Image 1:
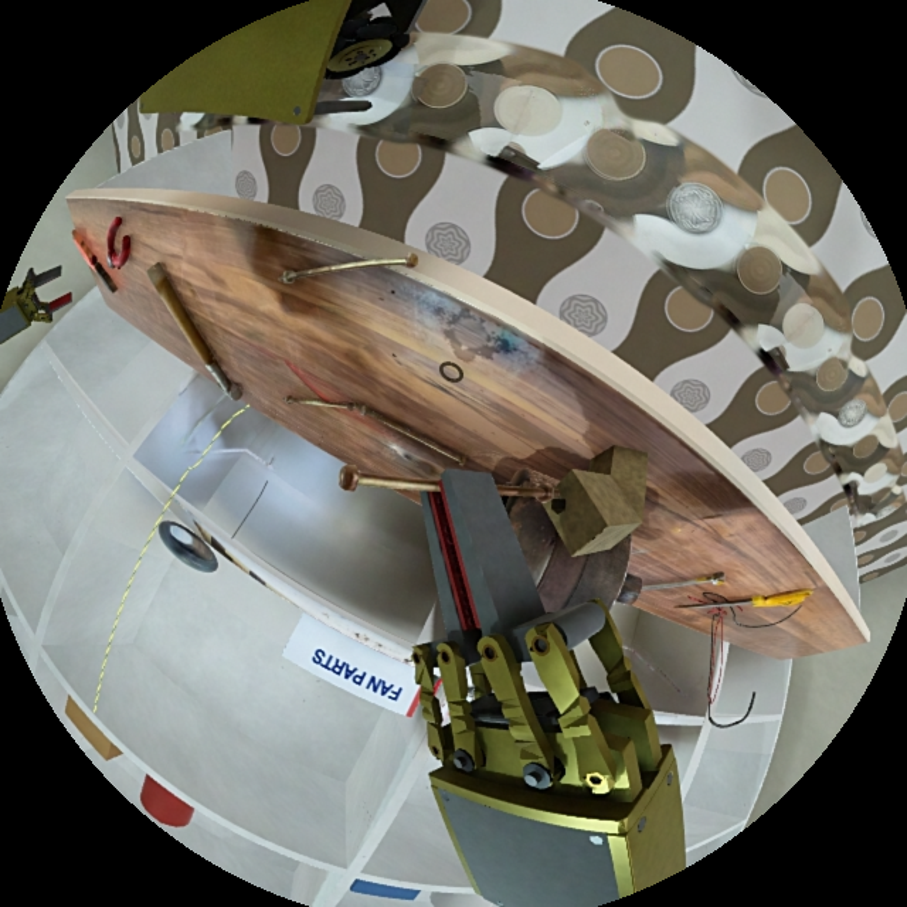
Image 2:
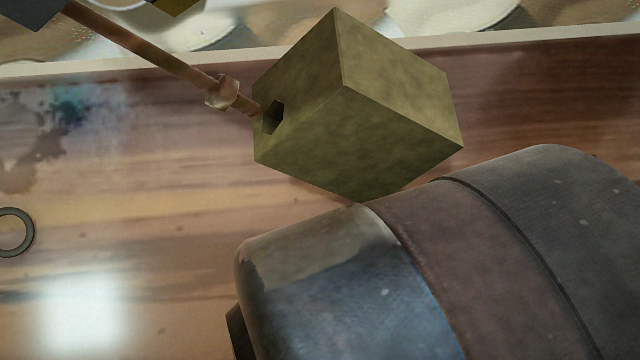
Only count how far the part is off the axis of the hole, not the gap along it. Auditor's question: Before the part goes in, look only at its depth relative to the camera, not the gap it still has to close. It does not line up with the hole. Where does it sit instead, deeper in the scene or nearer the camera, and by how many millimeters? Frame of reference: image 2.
Deeper in the scene, 6.1 mm
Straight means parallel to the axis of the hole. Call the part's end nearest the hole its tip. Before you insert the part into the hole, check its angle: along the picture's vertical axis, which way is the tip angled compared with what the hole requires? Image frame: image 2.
Down
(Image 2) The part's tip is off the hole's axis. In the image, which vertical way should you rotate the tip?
Up
